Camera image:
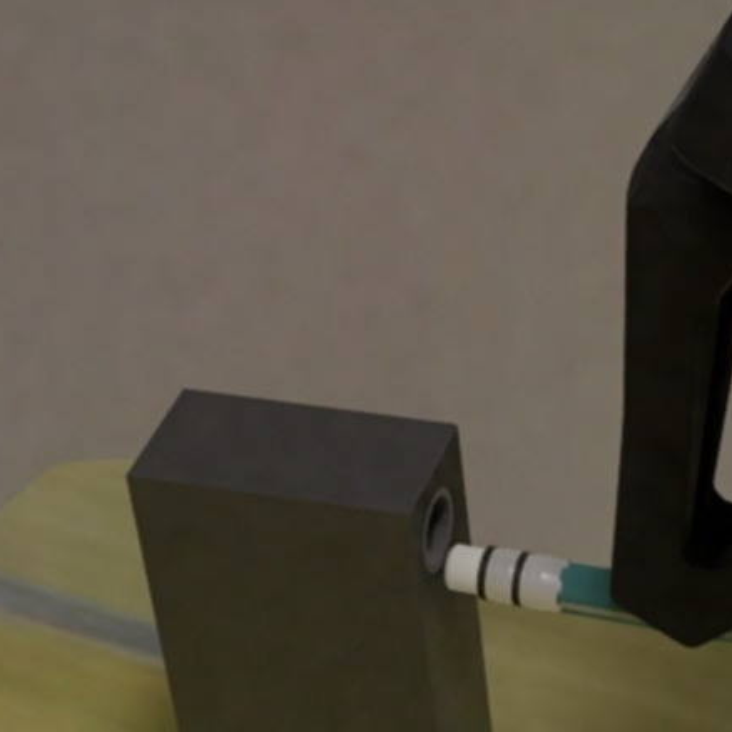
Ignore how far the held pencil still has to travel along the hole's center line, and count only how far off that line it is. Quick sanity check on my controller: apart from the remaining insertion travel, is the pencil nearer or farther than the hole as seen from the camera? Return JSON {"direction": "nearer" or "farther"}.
{"direction": "nearer"}

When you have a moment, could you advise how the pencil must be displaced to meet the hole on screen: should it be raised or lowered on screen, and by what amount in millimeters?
Raised, 4.8 mm

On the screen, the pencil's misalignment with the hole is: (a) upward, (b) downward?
(b) downward

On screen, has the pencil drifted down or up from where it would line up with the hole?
Down

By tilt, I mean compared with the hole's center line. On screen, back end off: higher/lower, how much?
Lower, 2°
